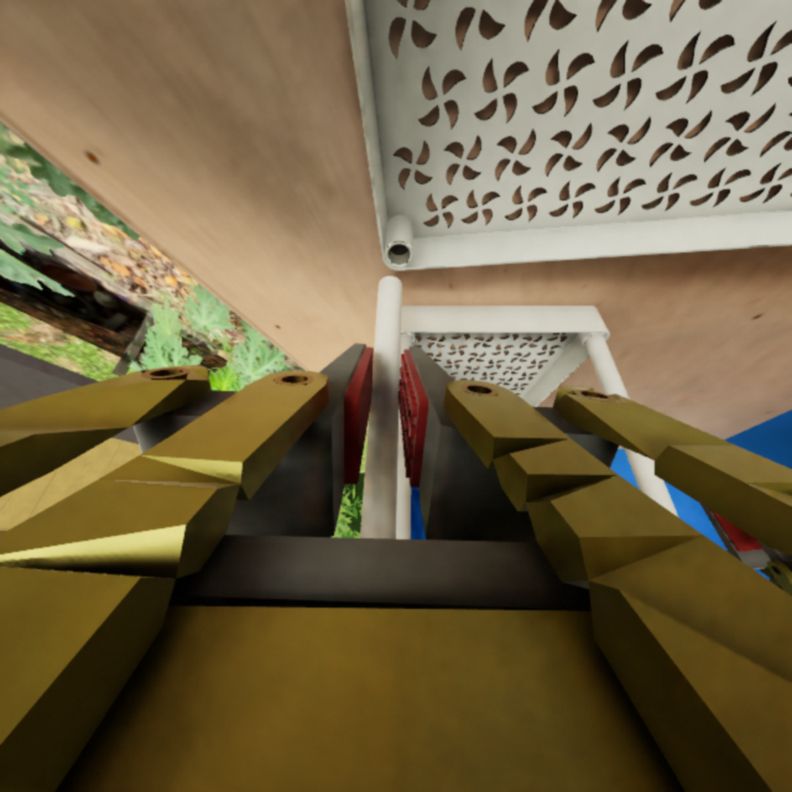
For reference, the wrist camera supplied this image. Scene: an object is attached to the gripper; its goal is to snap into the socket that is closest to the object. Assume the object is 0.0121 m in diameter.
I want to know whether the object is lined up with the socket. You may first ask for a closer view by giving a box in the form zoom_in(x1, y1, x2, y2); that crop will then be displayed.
zoom_in(320, 220, 460, 360)
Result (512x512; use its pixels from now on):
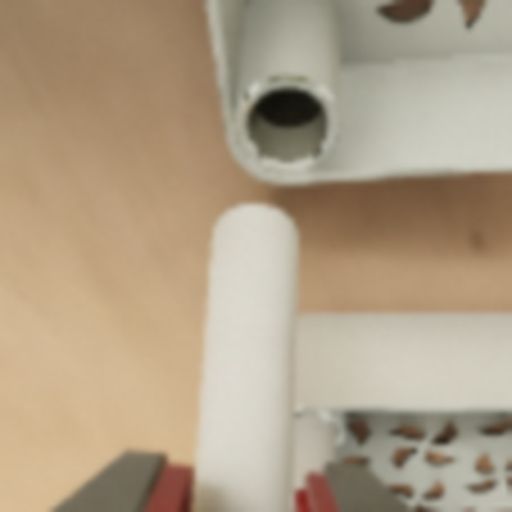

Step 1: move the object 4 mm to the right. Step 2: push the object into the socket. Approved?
Not yet. Tilt the object's back end 3° nearer to the camera, pivoting on its leading end. Then make that move, and slide it straight in.
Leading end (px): [255, 237]
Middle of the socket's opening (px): [287, 128]
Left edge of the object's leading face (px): [212, 235]
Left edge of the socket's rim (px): [247, 126]
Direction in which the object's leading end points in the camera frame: [0.03, -0.91, 0.41]
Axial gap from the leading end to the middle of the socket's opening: 24 mm
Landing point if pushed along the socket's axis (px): [260, 127]
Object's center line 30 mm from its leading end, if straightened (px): [248, 401]
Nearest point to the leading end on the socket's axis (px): [285, 238]
